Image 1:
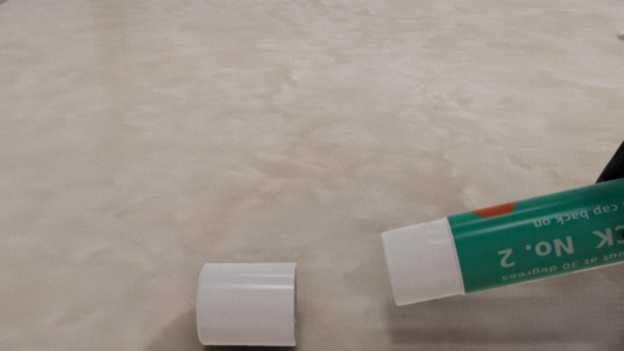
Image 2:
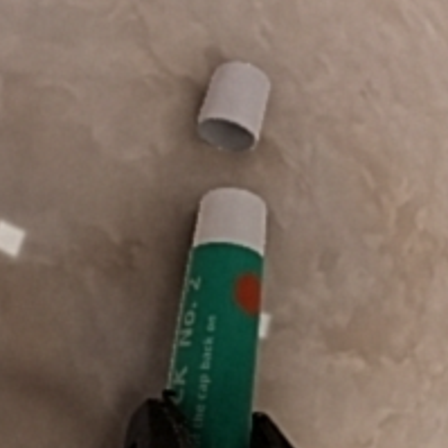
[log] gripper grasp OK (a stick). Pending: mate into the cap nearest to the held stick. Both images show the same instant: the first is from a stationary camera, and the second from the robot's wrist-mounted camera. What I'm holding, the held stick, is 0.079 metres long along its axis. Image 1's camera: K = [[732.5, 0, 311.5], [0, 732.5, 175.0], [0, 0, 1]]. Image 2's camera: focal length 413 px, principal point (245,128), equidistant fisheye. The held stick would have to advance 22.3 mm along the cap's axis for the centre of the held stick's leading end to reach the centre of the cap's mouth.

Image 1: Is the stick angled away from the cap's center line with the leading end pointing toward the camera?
no

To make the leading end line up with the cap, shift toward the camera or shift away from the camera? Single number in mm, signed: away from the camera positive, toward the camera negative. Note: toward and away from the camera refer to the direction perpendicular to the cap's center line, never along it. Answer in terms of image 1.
-1.0

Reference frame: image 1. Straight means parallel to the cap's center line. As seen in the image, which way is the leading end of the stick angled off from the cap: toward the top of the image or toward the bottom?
bottom

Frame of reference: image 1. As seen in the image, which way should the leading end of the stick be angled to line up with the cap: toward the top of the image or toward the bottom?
top

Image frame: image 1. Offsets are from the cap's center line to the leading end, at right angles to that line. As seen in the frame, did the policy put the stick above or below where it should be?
Above

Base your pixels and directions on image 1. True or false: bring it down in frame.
True
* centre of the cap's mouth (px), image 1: (295,304)
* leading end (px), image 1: (388,269)
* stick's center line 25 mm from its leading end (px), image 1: (492,247)
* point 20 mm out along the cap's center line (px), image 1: (379,304)
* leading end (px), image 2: (233,206)
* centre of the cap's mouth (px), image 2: (225,135)
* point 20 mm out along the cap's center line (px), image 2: (208,195)
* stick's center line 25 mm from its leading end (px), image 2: (223,292)
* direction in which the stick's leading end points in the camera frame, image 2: [0.09, -0.73, 0.67]
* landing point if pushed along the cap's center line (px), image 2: (251,136)
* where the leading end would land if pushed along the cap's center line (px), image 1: (295,269)
